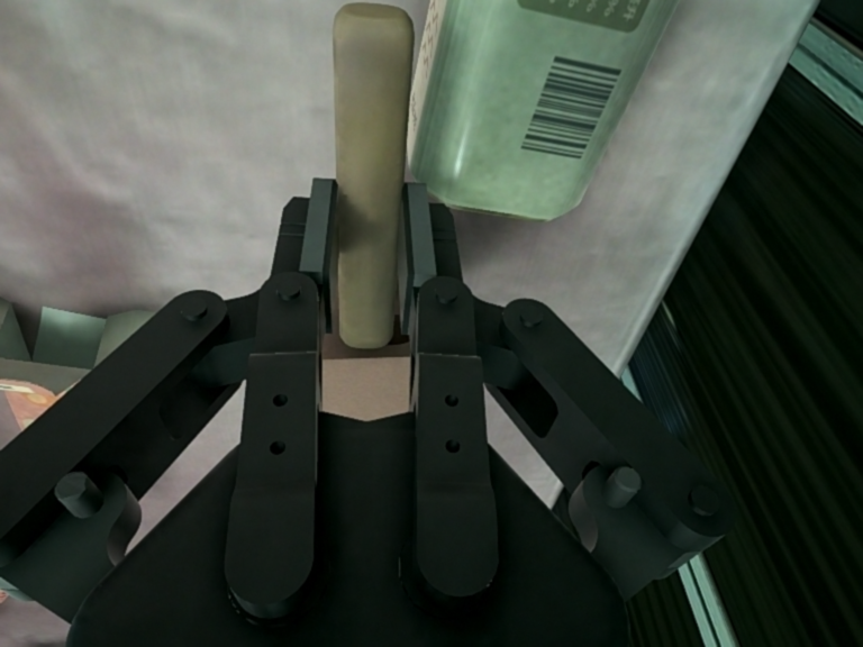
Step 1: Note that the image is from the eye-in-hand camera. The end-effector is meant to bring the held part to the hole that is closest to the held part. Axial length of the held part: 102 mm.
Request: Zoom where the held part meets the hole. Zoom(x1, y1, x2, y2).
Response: zoom(270, 210, 490, 430)
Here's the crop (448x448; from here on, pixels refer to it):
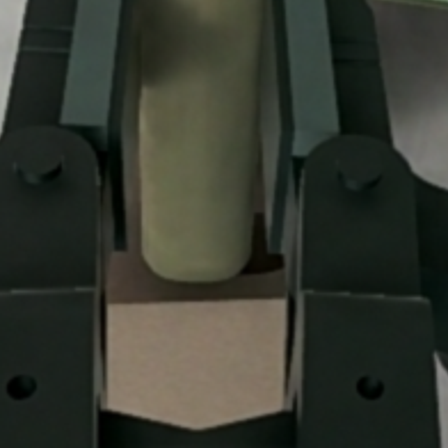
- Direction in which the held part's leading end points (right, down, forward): [-0.10, 0.69, 0.72]
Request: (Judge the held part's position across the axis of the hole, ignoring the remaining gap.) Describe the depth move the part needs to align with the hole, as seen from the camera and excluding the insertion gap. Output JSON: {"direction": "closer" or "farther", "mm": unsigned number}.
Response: {"direction": "farther", "mm": 2}
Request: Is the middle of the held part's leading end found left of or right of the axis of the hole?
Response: Left
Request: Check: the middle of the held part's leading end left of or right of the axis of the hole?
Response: Left
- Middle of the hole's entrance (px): (247, 243)
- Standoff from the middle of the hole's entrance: 1 mm
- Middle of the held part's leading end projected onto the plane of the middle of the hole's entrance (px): (197, 259)
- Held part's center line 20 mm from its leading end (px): (198, 167)
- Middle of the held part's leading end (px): (196, 254)
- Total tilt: 7.0 degrees
